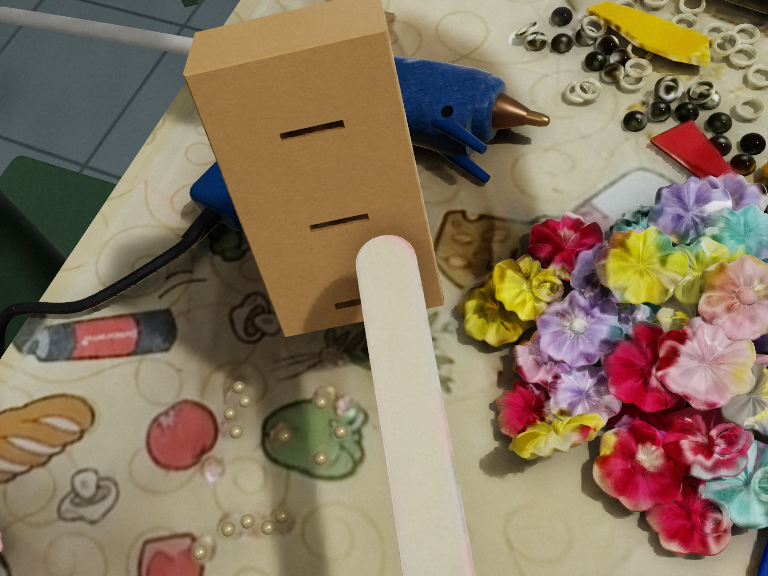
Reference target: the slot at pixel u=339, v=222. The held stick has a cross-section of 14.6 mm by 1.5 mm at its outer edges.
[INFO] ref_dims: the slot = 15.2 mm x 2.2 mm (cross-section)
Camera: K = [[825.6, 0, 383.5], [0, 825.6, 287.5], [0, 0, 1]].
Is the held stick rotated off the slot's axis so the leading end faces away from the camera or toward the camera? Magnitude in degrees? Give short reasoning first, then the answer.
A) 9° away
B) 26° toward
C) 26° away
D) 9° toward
If it were straight, the held stick would be seen about 35° from end-on
It's seen about 61° from end-on
Its back end leans 61 - 35 = 26° away from the camera, so its leading end points toward the camera
Answer: B
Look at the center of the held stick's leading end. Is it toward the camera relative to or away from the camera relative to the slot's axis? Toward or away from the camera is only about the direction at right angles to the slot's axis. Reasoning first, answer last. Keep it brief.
Leading end at (381, 236), slot at (339, 222)
Gap along the axis ≈ 10.8 mm
Pushed straight in, it lands at (379, 211)
Its miss has a component of 8.1 px toward the camera
Scale that way ≈ 3.32 px/mm
Offset = 8.1 / 3.32 = 2.4 mm
Answer: toward
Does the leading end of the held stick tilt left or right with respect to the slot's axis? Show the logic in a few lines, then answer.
Leading end at (381, 236)
50 mm back along its center line: (415, 438)
If it were straight, that would be at (398, 385)
The difference has a component of 16.6 px right
At about 4.9 px/mm, that's 16.6 / 4.9 = 3.4 mm
Its back end leans asin(3.4 / 50) = 4° that way, so its leading end points left
Answer: left
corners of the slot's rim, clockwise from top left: (308, 225), (367, 213), (369, 220), (310, 232)
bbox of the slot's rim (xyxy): [308, 213, 369, 232]
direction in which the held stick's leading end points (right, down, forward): [-0.15, -0.89, 0.43]
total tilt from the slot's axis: 26°
